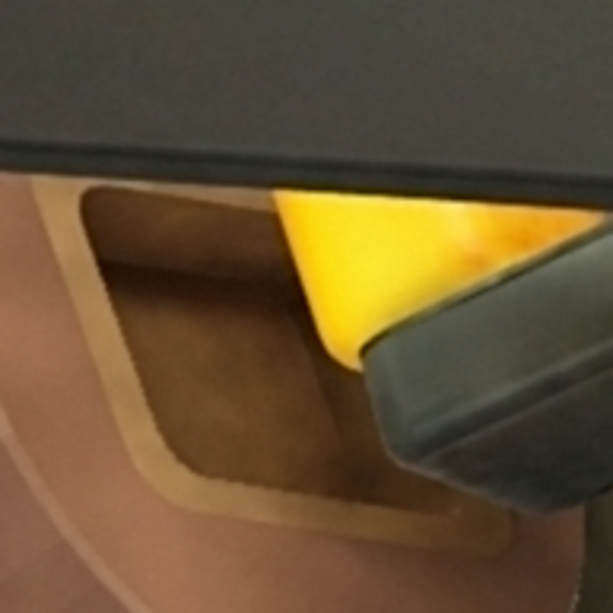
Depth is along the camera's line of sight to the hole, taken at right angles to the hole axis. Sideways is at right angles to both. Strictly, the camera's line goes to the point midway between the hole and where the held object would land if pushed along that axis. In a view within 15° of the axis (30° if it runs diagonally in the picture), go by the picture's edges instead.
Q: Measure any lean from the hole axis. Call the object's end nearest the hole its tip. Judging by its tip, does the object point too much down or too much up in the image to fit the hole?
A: up

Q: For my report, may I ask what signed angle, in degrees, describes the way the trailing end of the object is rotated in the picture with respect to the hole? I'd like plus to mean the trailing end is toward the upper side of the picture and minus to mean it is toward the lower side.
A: -4.1°

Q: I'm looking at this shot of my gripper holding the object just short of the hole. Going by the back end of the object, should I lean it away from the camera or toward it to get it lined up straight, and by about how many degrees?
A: Toward the camera, 5.2°

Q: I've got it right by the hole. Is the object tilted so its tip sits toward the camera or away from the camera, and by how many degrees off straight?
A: Tip toward the camera, 5.2°

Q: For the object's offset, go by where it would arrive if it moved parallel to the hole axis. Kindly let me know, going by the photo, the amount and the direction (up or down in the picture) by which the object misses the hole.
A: Down, 1 mm
